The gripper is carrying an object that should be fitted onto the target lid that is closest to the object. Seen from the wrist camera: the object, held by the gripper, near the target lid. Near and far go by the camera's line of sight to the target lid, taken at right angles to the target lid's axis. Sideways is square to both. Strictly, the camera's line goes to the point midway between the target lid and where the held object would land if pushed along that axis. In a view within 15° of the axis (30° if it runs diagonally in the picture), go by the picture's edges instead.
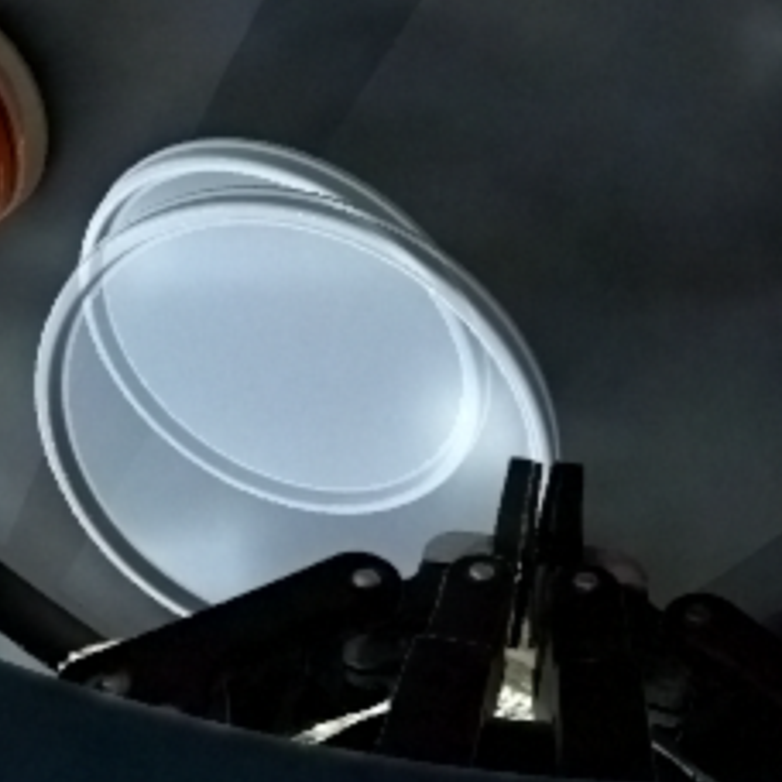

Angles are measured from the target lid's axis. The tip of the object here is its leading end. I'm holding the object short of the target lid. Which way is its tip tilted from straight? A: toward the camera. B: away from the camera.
B
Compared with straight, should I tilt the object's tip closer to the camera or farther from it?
Closer to the camera.
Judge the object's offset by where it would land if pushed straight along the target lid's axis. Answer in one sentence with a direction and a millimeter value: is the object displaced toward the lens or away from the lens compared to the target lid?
It is displaced 20.3 mm toward the lens.
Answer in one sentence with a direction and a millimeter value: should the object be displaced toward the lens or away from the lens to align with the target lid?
It should be displaced 20.3 mm away from the lens.
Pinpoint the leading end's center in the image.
(285, 446)
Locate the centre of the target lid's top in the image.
(263, 357)
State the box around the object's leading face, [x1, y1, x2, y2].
[47, 186, 560, 644]
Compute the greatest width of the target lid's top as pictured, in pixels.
444
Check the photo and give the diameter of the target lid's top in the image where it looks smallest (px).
301
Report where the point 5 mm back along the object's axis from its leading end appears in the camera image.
(278, 458)
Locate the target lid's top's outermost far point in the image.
(196, 465)
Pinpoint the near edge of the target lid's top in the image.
(357, 206)
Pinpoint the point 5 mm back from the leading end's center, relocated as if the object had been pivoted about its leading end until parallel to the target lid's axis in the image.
(276, 461)
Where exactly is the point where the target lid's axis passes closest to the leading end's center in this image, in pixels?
(197, 451)
